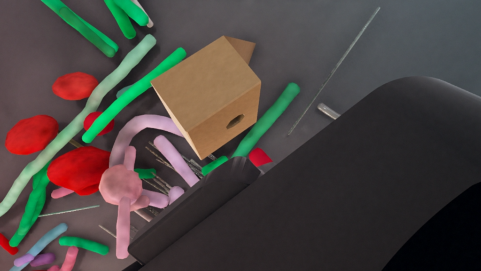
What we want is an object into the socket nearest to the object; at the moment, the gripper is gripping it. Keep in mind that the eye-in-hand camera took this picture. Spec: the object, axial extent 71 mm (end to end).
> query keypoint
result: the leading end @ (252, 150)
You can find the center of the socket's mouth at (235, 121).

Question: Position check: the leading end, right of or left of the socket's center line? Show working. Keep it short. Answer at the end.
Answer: Leading end at (252, 150), socket at (235, 121)
Gap along the axis ≈ 14.4 mm
Pushed straight in, it lands at (230, 121)
Its miss has a component of 4.0 px left
Scale that way ≈ 2.55 px/mm
Offset = 4.0 / 2.55 = 1.6 mm
=> left

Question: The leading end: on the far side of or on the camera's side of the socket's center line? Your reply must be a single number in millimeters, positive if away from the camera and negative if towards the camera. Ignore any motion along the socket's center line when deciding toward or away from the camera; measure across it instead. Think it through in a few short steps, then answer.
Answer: Leading end at (252, 150), socket at (235, 121)
Gap along the axis ≈ 14.4 mm
Pushed straight in, it lands at (230, 121)
Its miss has a component of 3.3 px towards the camera
Scale that way ≈ 0.74 px/mm
Offset = 3.3 / 0.74 = 4.5 mm
=> -4.5

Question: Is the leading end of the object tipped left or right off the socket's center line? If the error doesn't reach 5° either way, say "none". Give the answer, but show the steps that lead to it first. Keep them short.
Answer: Leading end at (252, 150)
10 mm back along its center line: (269, 171)
If it were straight, that would be at (268, 171)
The difference has a component of 0.4 px right
At about 2.71 px/mm, that's 0.4 / 2.71 = 0.1 mm
Its rear end leans asin(0.1 / 10) = 1° that way, so its leading end points left
=> none
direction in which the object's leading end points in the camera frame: [-0.61, -0.77, 0.21]
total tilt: 2°
